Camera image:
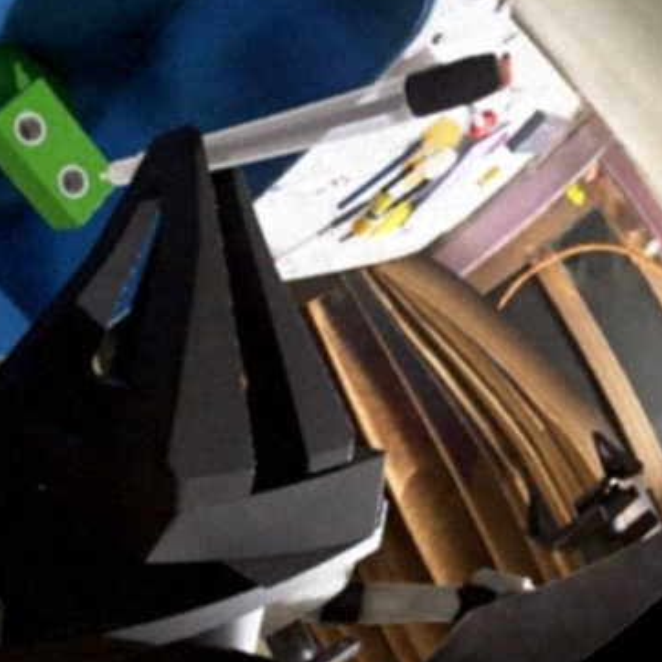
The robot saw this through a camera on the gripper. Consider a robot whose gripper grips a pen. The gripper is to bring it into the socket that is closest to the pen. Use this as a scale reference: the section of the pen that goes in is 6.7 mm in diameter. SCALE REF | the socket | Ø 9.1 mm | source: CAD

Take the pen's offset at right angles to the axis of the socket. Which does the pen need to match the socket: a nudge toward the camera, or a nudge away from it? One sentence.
It needs a nudge away from the camera.
